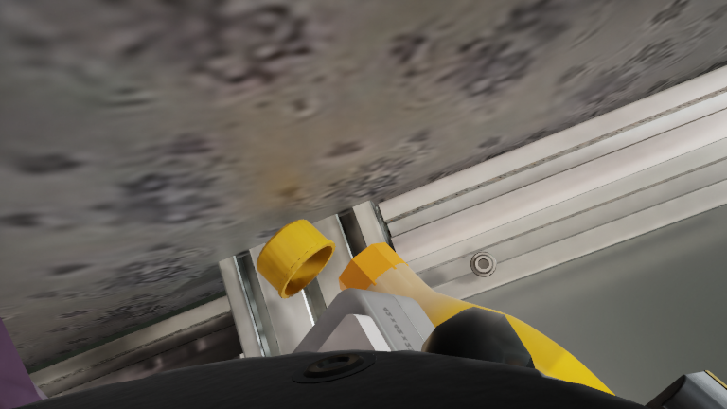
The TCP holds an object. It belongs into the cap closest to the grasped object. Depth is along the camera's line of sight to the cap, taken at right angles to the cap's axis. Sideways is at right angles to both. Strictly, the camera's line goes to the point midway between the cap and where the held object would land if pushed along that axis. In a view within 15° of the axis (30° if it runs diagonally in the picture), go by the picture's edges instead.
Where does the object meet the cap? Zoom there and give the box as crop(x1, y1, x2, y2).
crop(220, 180, 390, 350)
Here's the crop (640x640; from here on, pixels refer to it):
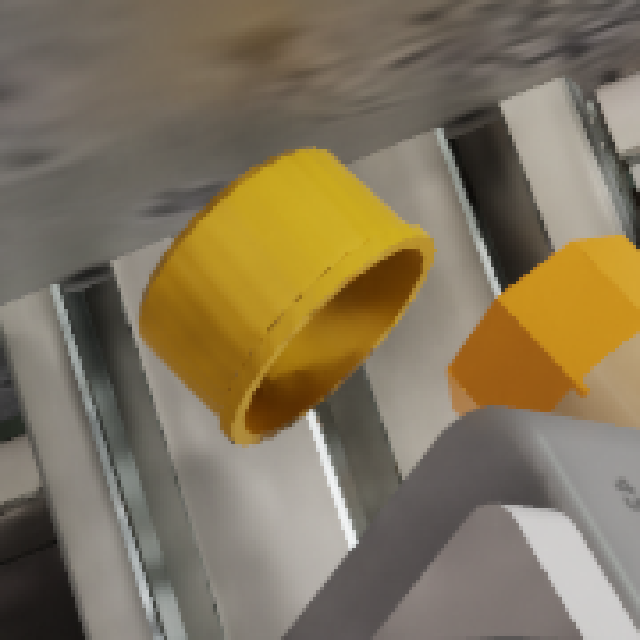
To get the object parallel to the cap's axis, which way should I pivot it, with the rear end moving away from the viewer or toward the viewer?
Away
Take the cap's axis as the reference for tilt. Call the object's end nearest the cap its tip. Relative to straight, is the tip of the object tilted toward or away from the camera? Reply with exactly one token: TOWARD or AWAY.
AWAY
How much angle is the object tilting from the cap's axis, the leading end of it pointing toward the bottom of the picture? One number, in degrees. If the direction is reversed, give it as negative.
-5
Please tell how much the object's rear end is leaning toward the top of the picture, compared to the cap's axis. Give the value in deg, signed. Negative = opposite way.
-5
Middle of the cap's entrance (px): [336, 341]
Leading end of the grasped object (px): [536, 320]
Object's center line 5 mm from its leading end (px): [565, 352]
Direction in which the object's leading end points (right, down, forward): [-0.64, -0.64, 0.43]
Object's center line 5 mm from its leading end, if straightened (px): [569, 350]
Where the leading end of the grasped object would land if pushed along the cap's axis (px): [430, 222]
